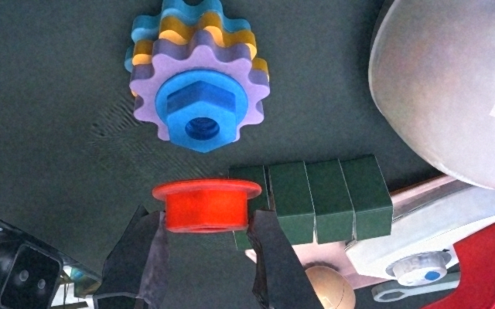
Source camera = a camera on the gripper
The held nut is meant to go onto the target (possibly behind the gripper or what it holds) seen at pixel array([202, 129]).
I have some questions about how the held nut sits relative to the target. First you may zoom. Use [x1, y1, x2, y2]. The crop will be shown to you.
[90, 40, 290, 240]
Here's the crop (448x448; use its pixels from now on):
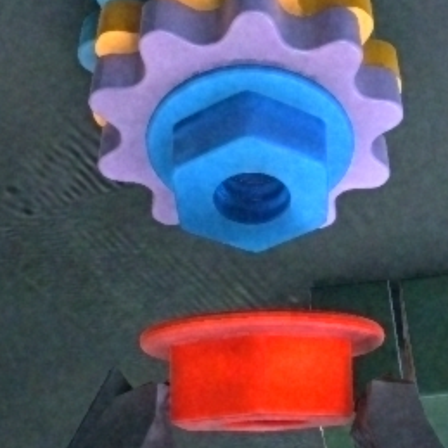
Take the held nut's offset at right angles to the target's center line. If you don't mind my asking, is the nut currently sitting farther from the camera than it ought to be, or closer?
farther
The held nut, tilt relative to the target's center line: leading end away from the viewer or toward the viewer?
Toward
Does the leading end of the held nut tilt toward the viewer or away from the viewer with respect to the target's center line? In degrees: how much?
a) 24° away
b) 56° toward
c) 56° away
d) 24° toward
d
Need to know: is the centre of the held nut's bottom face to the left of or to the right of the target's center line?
Right
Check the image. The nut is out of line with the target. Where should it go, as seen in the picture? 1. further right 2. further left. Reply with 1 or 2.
2
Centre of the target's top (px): (252, 200)
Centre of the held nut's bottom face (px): (263, 332)
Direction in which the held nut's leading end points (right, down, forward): [-0.04, -0.96, 0.26]
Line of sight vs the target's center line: 47°
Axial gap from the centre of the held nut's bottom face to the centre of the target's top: 23.9 mm
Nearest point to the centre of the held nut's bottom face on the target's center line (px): (253, 324)
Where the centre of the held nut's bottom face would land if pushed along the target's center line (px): (260, 208)
